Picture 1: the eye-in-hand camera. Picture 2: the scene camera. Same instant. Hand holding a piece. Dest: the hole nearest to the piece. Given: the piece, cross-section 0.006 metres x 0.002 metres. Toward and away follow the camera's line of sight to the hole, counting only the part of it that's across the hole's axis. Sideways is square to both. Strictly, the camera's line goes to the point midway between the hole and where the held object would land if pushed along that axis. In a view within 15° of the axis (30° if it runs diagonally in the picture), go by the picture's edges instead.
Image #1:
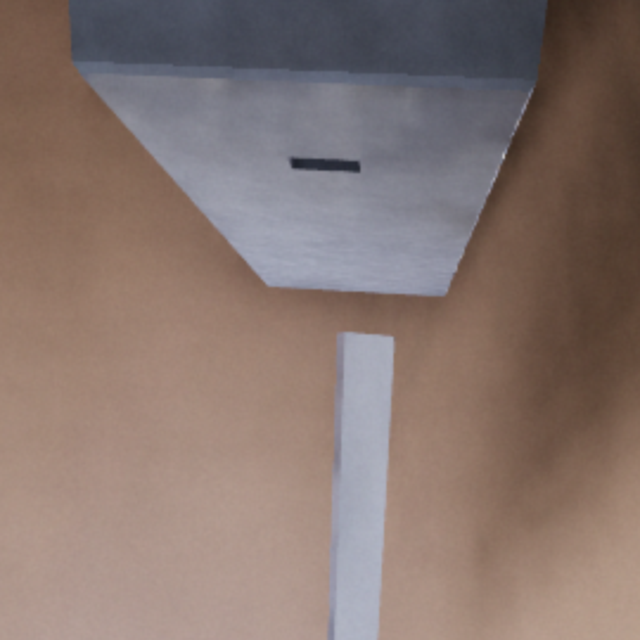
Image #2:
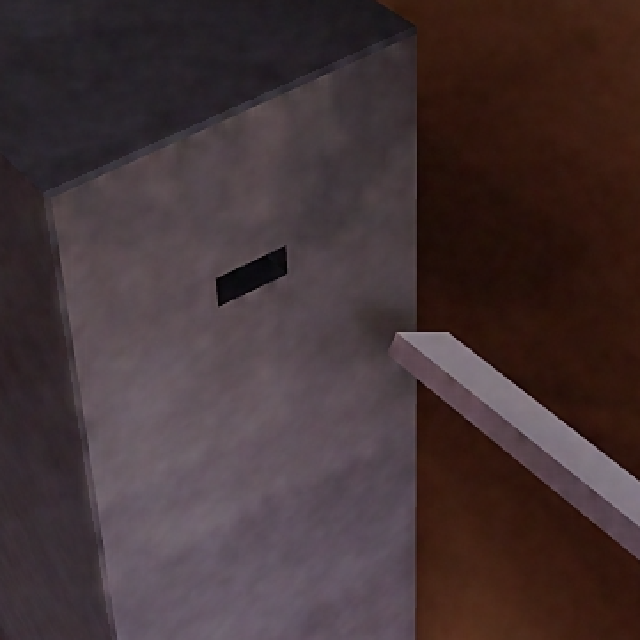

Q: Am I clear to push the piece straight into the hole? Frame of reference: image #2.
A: No. Twist the piece 29.4° anticlockwise, as seen from its rear end. Shift the piece 5 mm toward the bottom of the picture and 3 mm toward the viewer. Then guide it straight in.
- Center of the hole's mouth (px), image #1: (324, 165)
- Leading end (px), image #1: (366, 335)
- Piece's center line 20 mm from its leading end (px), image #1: (358, 520)
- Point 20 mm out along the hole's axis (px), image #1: (314, 376)
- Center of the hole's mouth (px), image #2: (252, 276)
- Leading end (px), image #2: (417, 343)
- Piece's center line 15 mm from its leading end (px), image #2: (548, 446)
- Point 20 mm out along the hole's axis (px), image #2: (397, 402)
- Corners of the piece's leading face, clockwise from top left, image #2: (396, 332), (448, 332), (438, 353), (386, 353)
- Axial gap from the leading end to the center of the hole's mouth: 16 mm
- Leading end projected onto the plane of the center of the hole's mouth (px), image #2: (303, 249)
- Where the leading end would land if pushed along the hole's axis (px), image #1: (377, 166)
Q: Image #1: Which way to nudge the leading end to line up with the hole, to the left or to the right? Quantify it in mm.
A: 5 mm left
